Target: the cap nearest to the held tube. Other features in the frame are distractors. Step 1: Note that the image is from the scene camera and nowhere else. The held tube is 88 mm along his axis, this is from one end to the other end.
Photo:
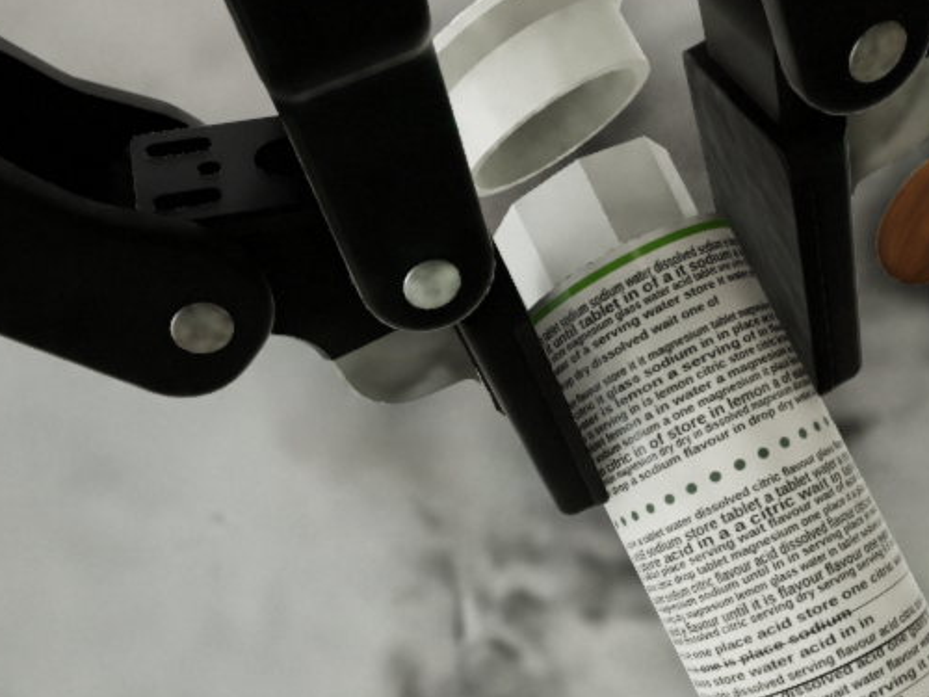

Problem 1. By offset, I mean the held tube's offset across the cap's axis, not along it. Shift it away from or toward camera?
Away
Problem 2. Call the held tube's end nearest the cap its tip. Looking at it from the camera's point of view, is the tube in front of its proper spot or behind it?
front
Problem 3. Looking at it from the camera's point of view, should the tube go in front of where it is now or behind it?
behind
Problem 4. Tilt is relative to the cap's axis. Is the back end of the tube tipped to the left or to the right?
left
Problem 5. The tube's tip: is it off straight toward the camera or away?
Away, by 6°.
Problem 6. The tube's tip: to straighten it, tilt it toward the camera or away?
Toward, by 6°.
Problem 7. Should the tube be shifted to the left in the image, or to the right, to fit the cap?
It should be shifted to the right.
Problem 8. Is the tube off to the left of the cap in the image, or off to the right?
It's off to the left.
